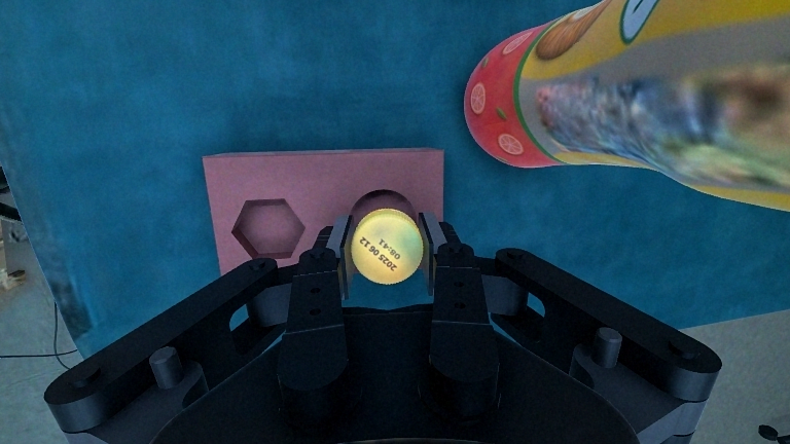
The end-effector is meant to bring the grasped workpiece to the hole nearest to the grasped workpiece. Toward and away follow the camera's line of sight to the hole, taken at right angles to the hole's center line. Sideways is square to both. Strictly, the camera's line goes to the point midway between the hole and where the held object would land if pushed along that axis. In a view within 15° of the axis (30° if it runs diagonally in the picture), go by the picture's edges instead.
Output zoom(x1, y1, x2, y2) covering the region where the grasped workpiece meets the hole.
zoom(300, 160, 460, 320)
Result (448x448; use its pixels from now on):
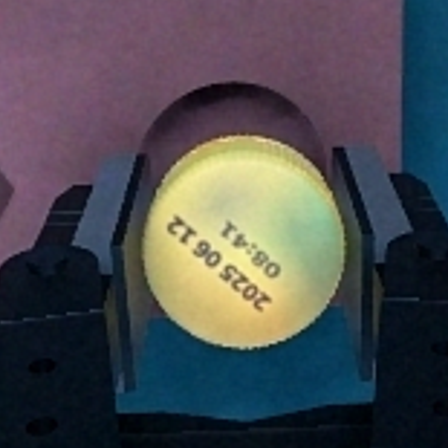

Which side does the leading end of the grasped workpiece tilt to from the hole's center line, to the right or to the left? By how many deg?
4° right

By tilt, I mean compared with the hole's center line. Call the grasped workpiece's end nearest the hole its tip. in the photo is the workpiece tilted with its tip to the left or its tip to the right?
right

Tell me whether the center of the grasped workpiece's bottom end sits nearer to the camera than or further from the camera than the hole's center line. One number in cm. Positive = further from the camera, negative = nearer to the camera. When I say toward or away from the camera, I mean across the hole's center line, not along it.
0.40

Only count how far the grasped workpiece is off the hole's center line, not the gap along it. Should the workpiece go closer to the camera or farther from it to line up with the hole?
Closer

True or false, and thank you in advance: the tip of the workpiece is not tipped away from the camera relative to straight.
False

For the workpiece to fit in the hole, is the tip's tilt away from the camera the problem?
Yes

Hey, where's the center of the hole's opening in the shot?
(232, 178)

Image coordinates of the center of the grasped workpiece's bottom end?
(243, 228)

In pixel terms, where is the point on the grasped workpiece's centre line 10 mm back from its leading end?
(243, 242)

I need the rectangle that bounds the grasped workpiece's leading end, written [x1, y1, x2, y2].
[149, 134, 338, 319]

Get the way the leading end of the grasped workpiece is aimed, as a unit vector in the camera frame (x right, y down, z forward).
[-0.03, -0.16, 0.99]

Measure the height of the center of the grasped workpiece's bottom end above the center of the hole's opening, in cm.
1.63

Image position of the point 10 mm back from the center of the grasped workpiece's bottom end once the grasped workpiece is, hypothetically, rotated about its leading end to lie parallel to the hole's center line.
(251, 248)

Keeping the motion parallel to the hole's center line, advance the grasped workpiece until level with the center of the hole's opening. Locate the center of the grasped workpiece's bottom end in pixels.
(232, 201)

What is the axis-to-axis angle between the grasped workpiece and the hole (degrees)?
9
